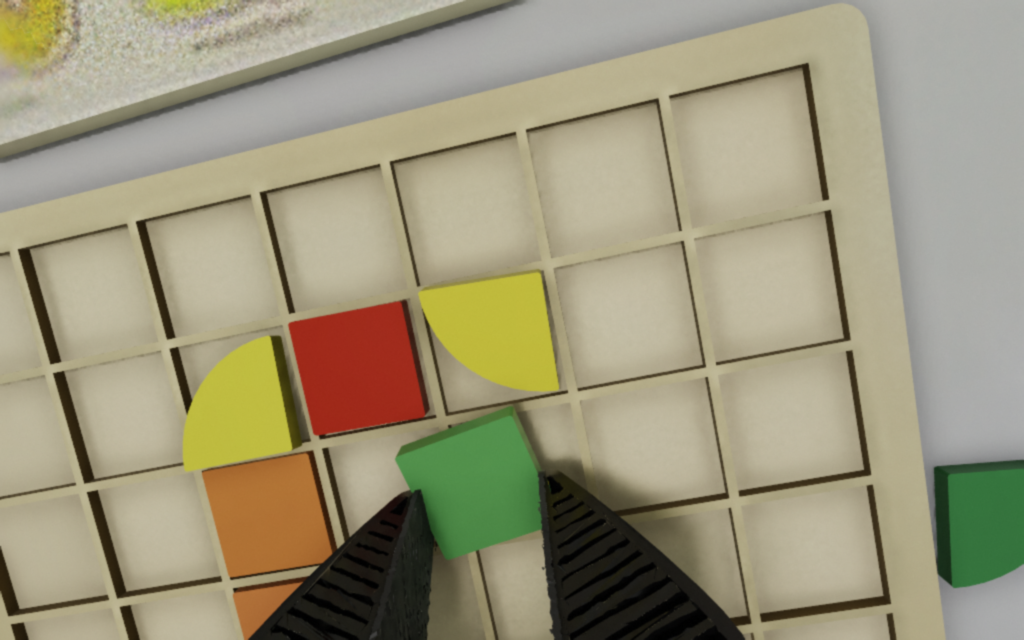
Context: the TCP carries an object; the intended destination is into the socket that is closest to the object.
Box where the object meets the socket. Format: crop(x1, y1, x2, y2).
crop(290, 220, 710, 640)
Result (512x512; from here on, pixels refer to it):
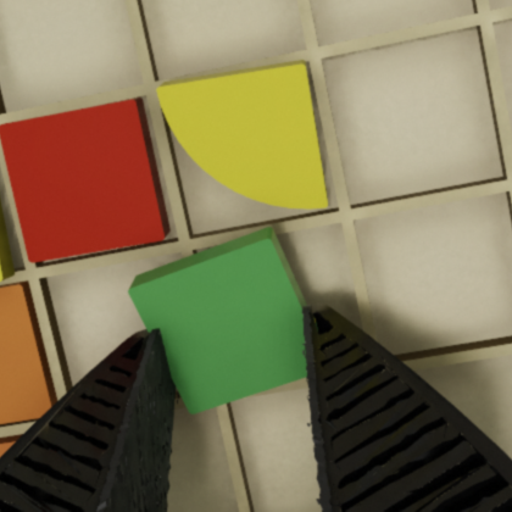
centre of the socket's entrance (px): (281,308)
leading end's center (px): (231,315)
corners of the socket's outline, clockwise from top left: (191,248), (342,221), (371,367), (223,391)
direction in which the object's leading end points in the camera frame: [0.06, -0.26, 0.96]
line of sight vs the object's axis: 31°
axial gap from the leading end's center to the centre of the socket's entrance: 6.3 mm
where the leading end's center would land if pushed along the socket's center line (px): (236,302)
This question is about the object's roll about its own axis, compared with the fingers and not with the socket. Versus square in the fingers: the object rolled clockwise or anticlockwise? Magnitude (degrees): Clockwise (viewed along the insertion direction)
12° anticlockwise
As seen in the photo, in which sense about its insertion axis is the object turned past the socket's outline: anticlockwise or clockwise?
anticlockwise
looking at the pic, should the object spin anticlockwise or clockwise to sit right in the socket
clockwise
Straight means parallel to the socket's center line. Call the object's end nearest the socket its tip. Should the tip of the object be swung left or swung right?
It should be swung right.
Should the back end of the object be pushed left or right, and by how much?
Left, 4°
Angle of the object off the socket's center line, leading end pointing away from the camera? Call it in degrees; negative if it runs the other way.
-8
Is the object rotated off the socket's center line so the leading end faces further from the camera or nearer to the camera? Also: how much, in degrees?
8° nearer
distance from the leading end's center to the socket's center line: 8.4 mm
